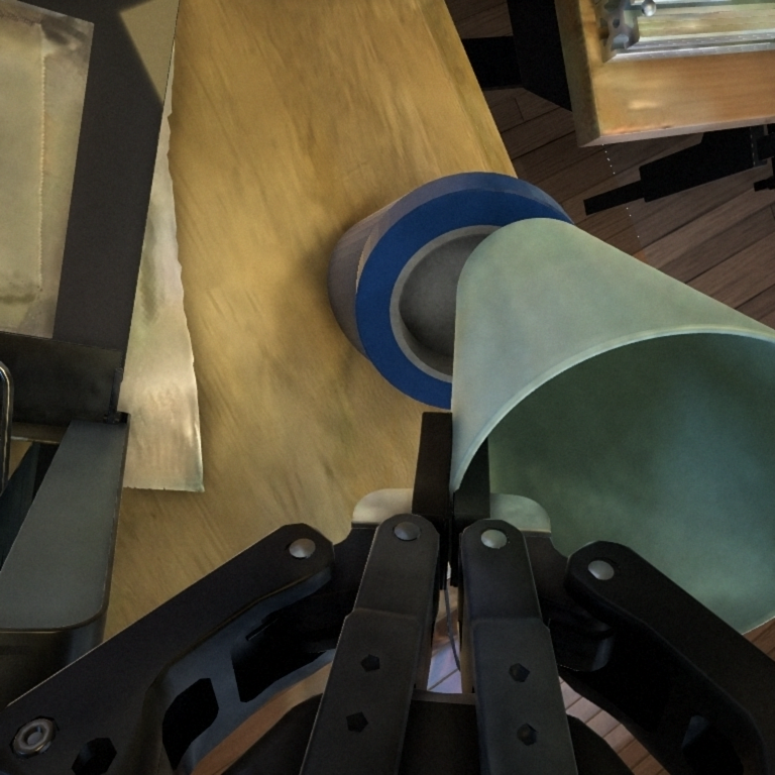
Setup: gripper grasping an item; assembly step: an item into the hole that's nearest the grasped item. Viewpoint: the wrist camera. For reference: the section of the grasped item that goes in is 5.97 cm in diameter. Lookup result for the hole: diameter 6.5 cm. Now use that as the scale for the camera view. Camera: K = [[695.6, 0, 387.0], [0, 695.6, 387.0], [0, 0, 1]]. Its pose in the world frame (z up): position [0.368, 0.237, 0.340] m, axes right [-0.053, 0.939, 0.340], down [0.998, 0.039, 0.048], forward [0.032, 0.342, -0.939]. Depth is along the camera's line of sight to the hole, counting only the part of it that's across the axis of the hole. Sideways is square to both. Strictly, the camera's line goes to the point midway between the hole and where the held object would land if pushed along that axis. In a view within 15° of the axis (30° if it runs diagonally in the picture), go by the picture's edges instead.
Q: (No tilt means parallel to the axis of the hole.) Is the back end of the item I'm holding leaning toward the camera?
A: Yes.
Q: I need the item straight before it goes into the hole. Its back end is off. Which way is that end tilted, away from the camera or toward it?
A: Toward the camera.
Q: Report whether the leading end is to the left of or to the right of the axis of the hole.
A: right
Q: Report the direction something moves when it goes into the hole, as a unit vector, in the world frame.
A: [-0.50, 0.25, -0.83]
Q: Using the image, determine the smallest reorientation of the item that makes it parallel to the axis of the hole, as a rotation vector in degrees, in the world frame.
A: [0, 2, 1]
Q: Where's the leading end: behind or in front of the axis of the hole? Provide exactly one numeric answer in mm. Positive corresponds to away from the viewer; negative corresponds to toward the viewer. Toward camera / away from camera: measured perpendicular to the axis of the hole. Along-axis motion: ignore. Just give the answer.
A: -9.9
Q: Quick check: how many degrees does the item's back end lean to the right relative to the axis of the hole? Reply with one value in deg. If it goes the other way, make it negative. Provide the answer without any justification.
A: 1
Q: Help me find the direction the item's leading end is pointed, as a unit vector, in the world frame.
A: [-0.46, 0.26, -0.85]
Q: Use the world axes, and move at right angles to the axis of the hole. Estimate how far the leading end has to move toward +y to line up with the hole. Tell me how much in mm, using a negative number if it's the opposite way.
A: -11.4
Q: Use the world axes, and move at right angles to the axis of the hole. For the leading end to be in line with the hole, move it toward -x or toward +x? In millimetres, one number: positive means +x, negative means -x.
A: 16.3
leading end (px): x=531, y=291
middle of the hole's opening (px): x=477, y=310
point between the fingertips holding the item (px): x=454, y=444
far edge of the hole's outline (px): x=502, y=372
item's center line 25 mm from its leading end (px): x=546, y=318
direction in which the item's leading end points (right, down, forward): [-0.02, -0.49, 0.87]
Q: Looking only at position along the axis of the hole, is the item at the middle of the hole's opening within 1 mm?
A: no
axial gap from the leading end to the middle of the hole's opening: 21.0 mm
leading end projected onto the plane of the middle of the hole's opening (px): x=521, y=269
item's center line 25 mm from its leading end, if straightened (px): x=545, y=321
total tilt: 2°
